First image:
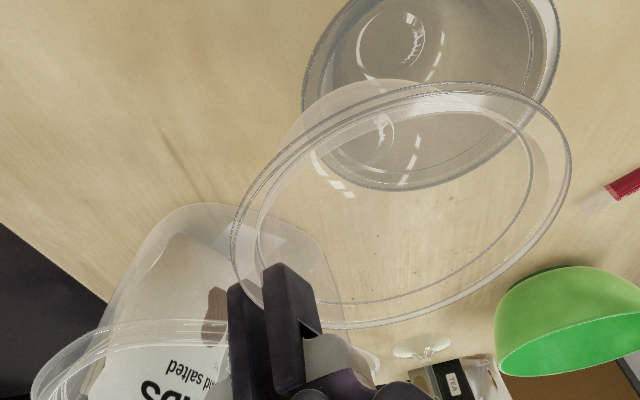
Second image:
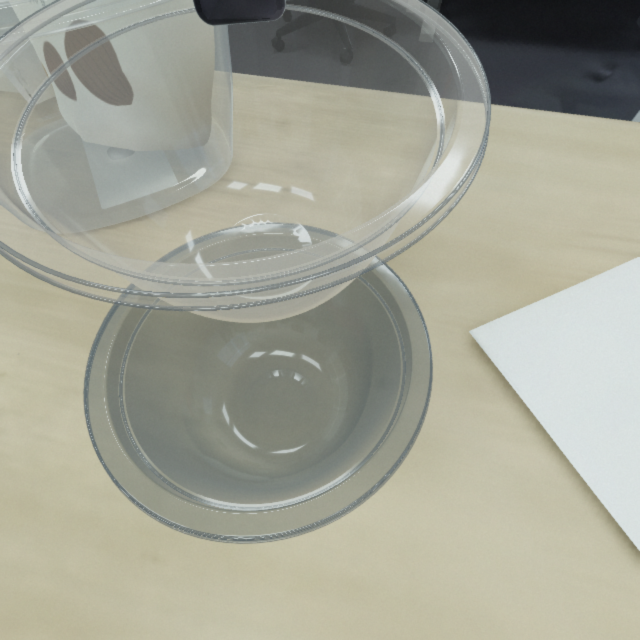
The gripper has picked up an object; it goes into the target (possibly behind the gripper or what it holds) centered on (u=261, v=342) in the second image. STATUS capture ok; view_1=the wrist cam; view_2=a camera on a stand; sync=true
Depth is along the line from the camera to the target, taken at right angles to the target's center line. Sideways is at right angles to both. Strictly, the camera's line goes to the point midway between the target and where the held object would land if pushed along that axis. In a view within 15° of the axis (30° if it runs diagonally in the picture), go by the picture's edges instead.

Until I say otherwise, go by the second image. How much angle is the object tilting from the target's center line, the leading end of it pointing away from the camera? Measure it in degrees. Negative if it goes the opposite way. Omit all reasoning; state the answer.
5

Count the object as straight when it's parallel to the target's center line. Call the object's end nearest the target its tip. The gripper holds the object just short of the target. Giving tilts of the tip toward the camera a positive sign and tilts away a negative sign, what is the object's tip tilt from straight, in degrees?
-5°

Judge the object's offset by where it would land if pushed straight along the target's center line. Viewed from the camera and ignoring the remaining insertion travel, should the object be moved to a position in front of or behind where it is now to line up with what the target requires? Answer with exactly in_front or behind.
in_front

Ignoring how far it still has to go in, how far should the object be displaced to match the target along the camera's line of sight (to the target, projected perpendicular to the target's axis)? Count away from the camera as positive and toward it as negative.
-29.9 mm
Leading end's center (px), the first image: (355, 141)
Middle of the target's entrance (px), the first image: (428, 103)
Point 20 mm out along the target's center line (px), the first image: (446, 134)
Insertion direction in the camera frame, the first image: [-0.11, -0.72, 0.68]
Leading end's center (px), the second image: (265, 250)
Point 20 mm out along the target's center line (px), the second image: (249, 302)
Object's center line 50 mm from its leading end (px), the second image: (231, 92)
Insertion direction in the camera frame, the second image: [0.01, 0.53, 0.85]
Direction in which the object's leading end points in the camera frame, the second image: [0.00, 0.44, 0.90]
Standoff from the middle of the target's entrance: 4.2 mm
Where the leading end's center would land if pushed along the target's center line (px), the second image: (267, 259)
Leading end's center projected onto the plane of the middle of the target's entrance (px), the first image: (353, 135)

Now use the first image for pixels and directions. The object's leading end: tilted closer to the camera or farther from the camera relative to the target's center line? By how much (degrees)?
0 degrees
